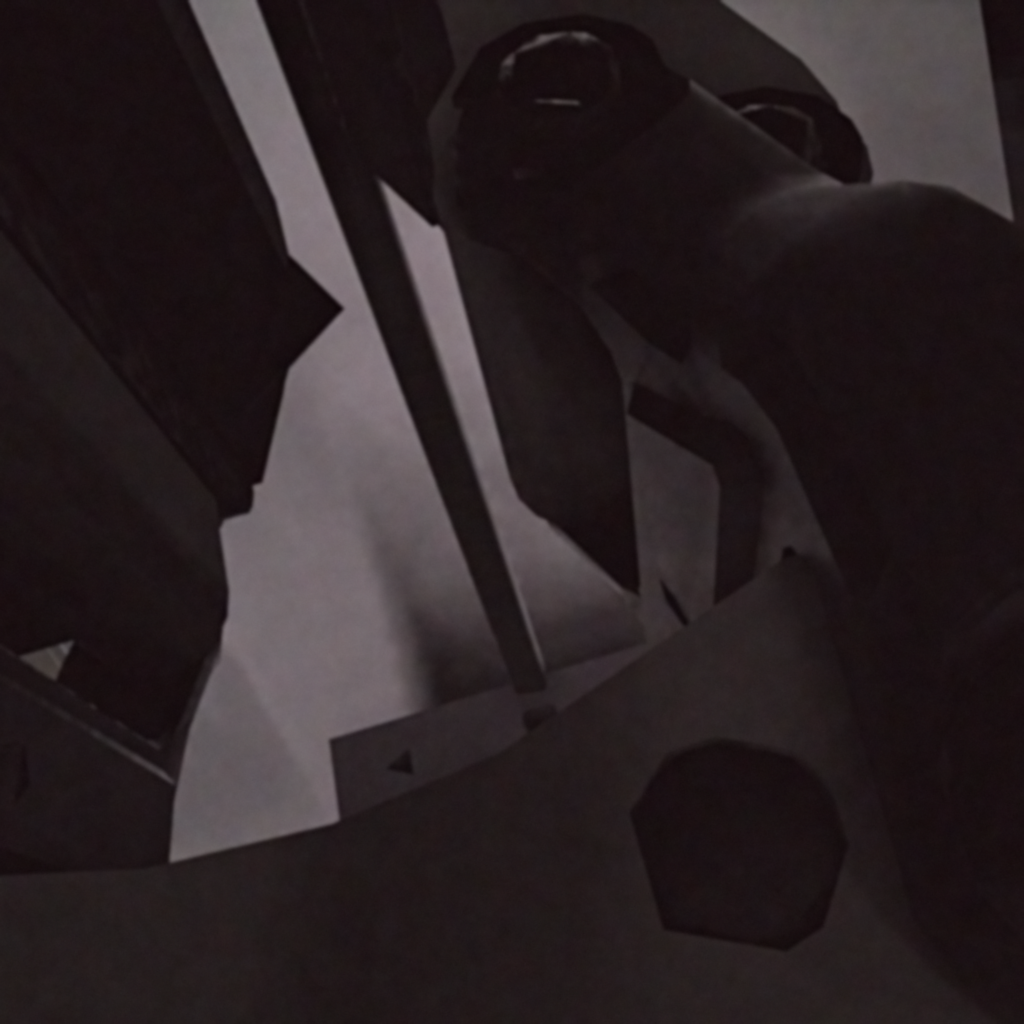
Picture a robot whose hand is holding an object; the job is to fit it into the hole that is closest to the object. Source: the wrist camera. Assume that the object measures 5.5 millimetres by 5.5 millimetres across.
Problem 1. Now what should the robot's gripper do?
Turn the object 8° anticlockwise, as seen from its back end. Then push it straight in.
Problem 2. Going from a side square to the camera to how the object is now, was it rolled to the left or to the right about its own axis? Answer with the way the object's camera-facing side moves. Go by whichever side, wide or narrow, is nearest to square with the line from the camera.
Left
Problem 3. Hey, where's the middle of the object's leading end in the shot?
(530, 682)
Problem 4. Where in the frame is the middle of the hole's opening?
(541, 721)
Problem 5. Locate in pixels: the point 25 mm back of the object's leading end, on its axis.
(500, 597)
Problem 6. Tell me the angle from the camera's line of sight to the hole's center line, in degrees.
29
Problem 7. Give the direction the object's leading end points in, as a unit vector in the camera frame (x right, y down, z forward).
[0.19, 0.61, 0.77]
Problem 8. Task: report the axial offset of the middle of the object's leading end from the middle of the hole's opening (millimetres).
13
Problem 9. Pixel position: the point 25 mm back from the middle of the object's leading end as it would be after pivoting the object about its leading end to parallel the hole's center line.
(500, 595)
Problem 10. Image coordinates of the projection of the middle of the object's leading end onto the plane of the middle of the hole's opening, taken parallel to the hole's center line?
(544, 721)
